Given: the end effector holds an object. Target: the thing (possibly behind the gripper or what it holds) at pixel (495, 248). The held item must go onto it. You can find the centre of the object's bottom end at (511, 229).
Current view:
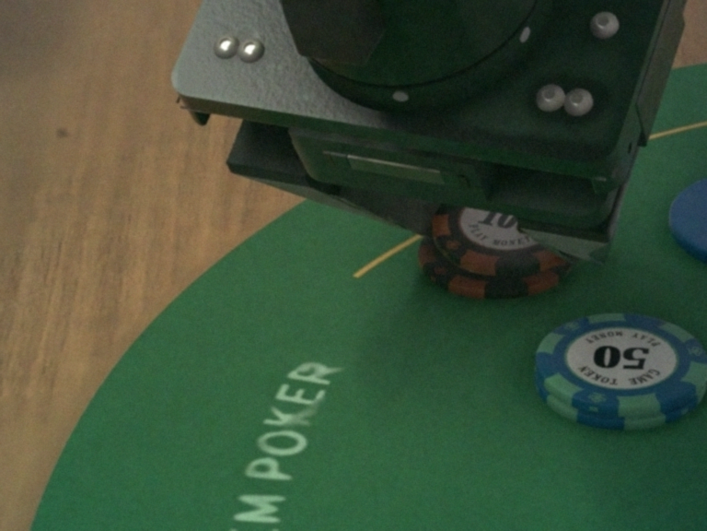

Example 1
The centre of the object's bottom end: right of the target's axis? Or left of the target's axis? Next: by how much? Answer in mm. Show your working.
Leading end at (511, 229), target at (495, 248)
Gap along the axis ≈ 6.6 mm
Pushed straight on, it lands at (511, 251)
Its miss has a component of 15.5 px right
Scale that way ≈ 3.93 px/mm
Offset = 15.5 / 3.93 = 3.9 mm
Answer: 3.9 mm right
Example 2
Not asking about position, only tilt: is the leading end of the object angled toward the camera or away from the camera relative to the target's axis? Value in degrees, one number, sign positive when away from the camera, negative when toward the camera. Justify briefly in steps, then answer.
If it were straight, the object would be seen about 59° from end-on
It's seen about 53° from end-on
Its upper end leans 59 - 53 = 6° toward the camera, so its leading end points away from the camera
Answer: 6
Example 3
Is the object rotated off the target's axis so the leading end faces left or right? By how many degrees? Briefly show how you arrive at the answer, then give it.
Leading end at (511, 229)
10 mm back along its center line: (509, 196)
If it were straight, that would be at (511, 194)
The difference has a component of 1.9 px left
At about 4.01 px/mm, that's 1.9 / 4.01 = 0.5 mm
Its upper end leans asin(0.5 / 10) = 3° that way, so its leading end points right
Answer: 3° right
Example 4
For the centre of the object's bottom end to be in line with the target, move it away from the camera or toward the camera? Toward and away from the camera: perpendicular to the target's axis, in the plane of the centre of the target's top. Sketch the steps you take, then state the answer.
Leading end at (511, 229), target at (495, 248)
Gap along the axis ≈ 6.6 mm
Pushed straight on, it lands at (511, 251)
Its miss has a component of 3.0 px toward the camera
Scale that way ≈ 2.03 px/mm
Offset = 3.0 / 2.03 = 1.5 mm
Answer: Away
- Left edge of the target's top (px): (417, 248)
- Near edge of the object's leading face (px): (512, 277)
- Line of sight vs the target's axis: 59°
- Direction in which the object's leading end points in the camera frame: [0.09, 0.79, 0.60]
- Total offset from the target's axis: 4.2 mm
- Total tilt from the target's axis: 7°
